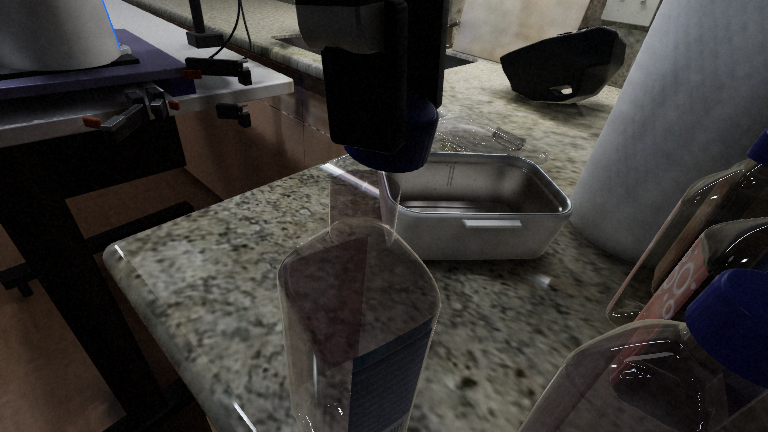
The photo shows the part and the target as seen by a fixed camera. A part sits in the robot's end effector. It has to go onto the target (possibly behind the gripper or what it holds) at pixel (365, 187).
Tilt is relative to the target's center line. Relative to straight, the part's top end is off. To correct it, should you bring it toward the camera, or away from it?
away
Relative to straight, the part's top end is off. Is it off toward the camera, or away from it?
toward
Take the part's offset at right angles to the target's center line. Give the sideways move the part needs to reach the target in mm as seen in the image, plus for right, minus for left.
-6 mm
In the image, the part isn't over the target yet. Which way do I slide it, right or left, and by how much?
Left, 6 mm
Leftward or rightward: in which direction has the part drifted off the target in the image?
Rightward
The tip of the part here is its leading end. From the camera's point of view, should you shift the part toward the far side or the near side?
The near side
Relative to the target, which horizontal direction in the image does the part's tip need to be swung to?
Right
